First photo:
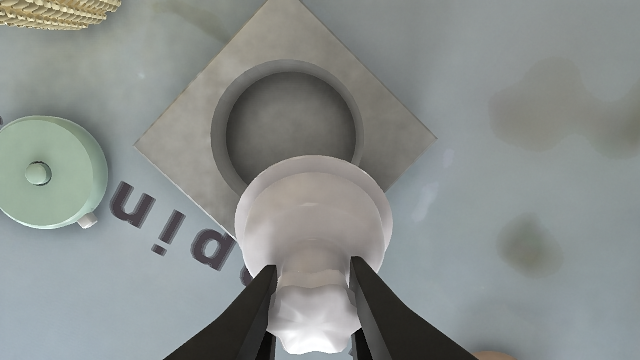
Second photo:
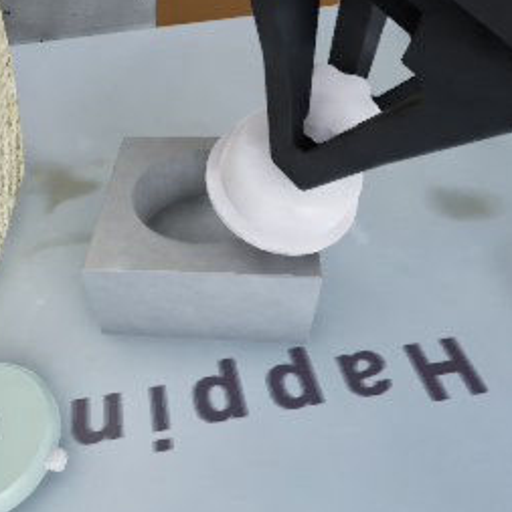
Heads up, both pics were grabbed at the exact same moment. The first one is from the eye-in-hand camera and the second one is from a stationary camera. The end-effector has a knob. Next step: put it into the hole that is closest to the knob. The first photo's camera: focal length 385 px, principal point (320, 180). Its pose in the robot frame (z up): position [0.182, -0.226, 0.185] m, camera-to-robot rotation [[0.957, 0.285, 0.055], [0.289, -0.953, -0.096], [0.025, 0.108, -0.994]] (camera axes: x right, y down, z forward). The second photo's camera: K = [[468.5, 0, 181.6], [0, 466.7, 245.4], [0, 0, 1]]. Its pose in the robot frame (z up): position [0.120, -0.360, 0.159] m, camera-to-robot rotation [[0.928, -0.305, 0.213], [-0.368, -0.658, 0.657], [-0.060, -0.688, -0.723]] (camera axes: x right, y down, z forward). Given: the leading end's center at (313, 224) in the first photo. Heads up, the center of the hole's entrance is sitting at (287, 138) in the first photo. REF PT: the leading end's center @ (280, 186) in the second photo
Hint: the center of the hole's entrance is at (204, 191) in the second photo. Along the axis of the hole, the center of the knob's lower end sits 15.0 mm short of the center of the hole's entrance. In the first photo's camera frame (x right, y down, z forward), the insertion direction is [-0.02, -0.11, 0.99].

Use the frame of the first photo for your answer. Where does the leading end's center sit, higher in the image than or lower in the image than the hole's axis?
lower

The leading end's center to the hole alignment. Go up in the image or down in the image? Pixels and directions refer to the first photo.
up

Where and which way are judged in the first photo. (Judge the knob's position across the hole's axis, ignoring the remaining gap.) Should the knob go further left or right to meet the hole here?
left

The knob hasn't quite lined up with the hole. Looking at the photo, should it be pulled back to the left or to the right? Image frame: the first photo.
It should be pulled back to the left.

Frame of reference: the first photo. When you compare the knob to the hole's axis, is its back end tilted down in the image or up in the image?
down

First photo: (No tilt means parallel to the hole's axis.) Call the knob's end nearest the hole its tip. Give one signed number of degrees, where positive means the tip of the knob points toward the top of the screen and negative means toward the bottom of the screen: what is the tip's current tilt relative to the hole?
21.5
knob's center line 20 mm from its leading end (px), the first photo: (313, 262)
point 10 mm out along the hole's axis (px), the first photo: (286, 138)
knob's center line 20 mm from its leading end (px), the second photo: (302, 150)
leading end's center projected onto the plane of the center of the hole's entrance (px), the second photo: (276, 218)
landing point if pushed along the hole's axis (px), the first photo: (313, 215)
